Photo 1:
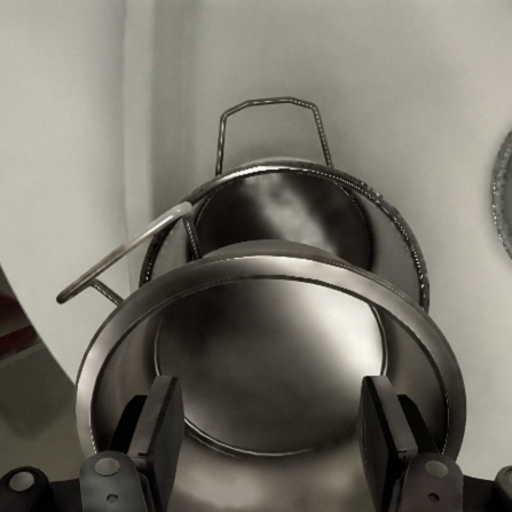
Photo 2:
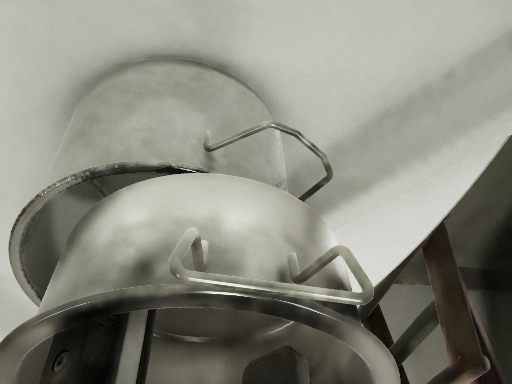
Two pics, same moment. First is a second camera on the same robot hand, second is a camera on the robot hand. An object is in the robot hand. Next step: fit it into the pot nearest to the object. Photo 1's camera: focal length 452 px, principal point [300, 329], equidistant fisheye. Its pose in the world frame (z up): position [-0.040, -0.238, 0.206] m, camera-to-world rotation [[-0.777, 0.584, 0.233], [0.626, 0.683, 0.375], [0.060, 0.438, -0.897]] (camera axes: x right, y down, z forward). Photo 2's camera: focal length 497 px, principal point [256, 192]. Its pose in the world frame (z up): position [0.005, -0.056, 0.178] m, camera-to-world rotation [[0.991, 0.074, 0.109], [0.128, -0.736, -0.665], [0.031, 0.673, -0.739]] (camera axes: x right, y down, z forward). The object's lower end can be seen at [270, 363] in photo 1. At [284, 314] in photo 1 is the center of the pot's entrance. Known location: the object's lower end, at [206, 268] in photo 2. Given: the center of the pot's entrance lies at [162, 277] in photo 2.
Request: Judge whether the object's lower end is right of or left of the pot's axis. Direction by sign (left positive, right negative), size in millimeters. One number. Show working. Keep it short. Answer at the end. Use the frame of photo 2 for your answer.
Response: Leading end at [206, 268], pot at [162, 277]
Gap along the axis ≈ 2.8 mm
Pushed straight in, it lands at [207, 261]
Its miss has a component of 42.9 px right
Scale that way ≈ 3.08 px/mm
Offset = 42.9 / 3.08 = 13.9 mm
Answer: -13.9
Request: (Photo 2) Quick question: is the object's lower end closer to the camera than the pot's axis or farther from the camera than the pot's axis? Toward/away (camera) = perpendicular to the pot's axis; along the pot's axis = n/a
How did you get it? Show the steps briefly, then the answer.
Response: Photo 2: leading end at [206, 268], pot at [162, 277]
Photo 1: leading end at [270, 363], pot at [284, 314]
Let g be the gap along the axis, d the offset away from photo 2's camera, and s the offset to the right in photo 2
s ≈ 13.9 mm
In photo 2 it looks -4.3 mm out along the axis: 0.79 g + 0.61 d - 0.03 s = -4.3
In photo 1 it looks 15.9 mm out along the axis: 0.41 g - 0.75 d + 0.52 s = 15.9
Solving: g = 2.8 mm, d = -10.0 mm
Answer: closer
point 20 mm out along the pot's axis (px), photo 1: [286, 343]
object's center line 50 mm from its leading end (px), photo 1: [270, 467]
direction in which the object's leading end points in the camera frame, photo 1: [-0.05, -0.43, 0.90]
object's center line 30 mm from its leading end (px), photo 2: [201, 354]
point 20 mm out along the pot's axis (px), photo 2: [155, 330]
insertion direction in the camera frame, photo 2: [-0.03, -0.67, 0.74]
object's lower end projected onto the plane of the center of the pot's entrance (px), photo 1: [270, 359]
